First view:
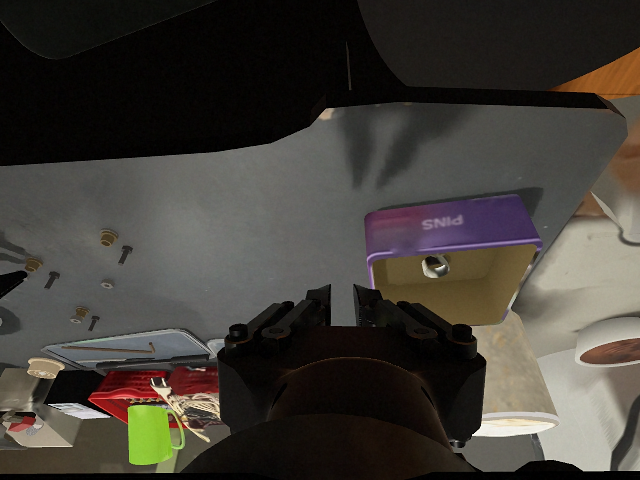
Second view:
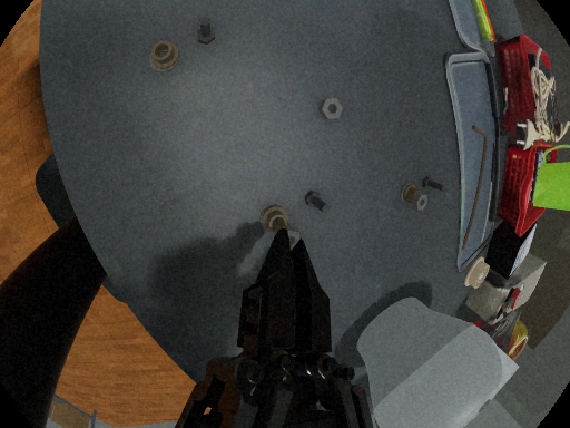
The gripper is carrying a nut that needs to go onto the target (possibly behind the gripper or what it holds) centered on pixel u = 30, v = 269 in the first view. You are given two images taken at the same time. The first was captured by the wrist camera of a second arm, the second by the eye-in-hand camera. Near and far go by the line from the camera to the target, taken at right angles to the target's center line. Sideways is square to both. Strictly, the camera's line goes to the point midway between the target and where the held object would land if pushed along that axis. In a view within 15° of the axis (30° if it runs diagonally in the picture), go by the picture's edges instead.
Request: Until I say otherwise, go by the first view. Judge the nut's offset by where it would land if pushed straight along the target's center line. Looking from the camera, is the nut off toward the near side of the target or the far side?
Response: Far side

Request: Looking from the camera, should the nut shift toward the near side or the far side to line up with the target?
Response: Near side

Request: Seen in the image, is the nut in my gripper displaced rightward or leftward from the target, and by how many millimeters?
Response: Leftward, 2.8 mm

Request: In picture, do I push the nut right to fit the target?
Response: Yes

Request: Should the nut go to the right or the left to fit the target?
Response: It should go to the right.
